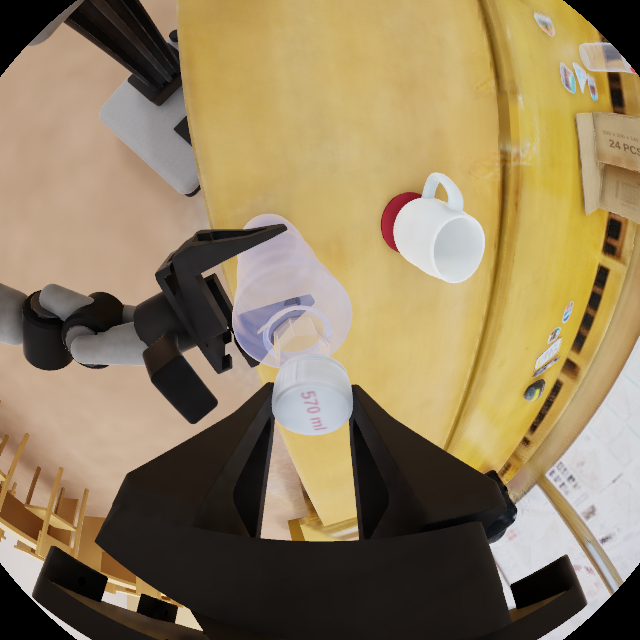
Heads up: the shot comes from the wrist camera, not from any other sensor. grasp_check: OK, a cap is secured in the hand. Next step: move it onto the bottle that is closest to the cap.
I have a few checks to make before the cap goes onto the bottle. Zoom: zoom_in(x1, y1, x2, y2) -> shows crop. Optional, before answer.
zoom_in(240, 310, 370, 440)
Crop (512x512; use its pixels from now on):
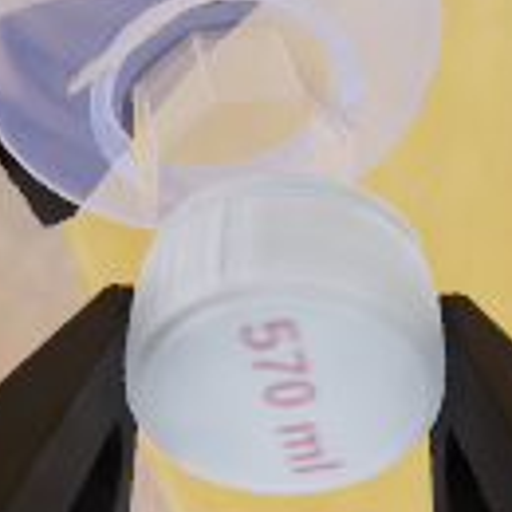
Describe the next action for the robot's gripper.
Tilt the cap's back end 12.4° right and 5.0° away from the camera, pivoting on its leading end. Move the cap 3.1 mm toward the camera. Then guide it straight on.
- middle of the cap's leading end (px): (285, 282)
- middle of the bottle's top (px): (252, 180)
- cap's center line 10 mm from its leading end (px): (285, 343)
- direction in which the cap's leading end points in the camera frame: [-0.01, -0.48, 0.88]
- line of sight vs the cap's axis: 41.1°
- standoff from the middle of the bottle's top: 15.5 mm
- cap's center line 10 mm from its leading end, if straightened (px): (306, 344)
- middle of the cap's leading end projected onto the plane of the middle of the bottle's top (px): (258, 199)
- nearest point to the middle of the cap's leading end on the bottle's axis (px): (280, 263)
